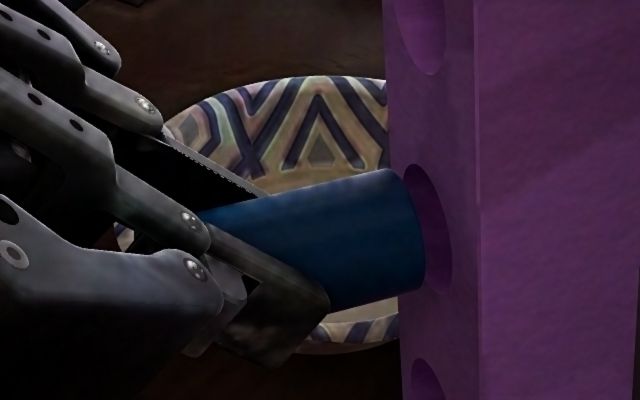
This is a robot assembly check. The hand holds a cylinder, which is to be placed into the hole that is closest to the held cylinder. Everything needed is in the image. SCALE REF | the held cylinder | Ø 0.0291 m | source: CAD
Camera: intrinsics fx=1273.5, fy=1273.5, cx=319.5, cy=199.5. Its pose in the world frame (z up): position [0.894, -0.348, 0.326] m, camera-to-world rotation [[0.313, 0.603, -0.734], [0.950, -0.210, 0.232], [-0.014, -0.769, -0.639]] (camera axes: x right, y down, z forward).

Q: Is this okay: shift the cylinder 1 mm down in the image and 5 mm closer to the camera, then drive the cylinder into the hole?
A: No. That move goes the wrong way. Move the cylinder 1 mm down in the image and 5 mm farther from the camera. Then slide it straight in.
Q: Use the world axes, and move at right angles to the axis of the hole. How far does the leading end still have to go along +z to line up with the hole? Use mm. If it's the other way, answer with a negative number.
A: -4
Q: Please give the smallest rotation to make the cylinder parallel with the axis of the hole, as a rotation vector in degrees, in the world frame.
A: [-1, 0, -1]
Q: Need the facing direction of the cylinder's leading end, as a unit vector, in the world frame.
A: [-0.01, 1.00, 0.01]
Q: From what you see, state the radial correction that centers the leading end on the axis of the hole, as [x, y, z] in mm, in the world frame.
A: [-2.5, 0.0, -4.0]
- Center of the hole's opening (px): (426, 229)
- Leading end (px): (403, 229)
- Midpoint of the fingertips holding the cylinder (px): (276, 279)
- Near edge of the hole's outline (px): (447, 224)
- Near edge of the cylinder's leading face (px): (422, 224)
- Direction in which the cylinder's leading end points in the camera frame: [0.95, -0.22, 0.23]
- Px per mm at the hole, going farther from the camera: 1.3
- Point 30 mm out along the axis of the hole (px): (304, 257)
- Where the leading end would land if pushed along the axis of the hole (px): (430, 222)
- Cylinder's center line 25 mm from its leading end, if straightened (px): (299, 253)
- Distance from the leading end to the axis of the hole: 5 mm
